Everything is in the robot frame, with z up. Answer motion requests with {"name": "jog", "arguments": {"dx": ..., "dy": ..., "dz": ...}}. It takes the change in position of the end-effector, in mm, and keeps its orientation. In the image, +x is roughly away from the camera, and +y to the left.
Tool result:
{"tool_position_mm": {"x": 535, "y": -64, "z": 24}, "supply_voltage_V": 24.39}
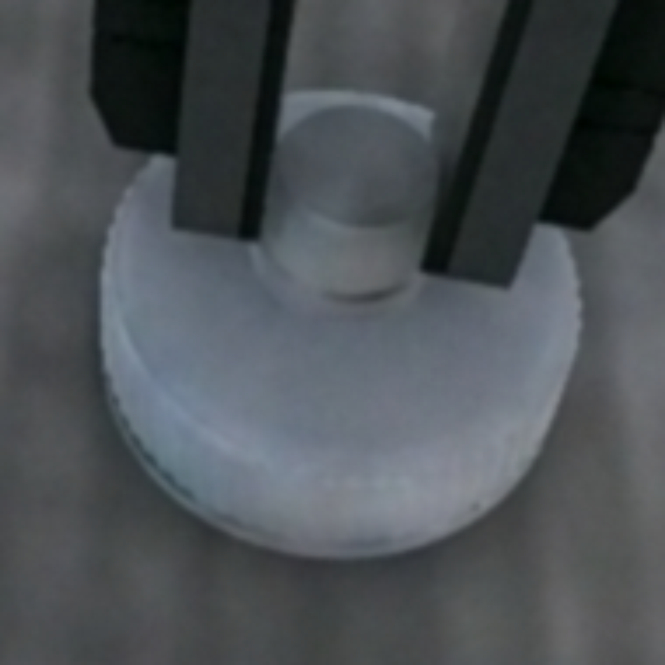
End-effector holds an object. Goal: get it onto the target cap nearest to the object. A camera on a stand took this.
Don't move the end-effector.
{"name": "jog", "arguments": {"dx": 0, "dy": 0, "dz": 0}}

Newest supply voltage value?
24.39 V
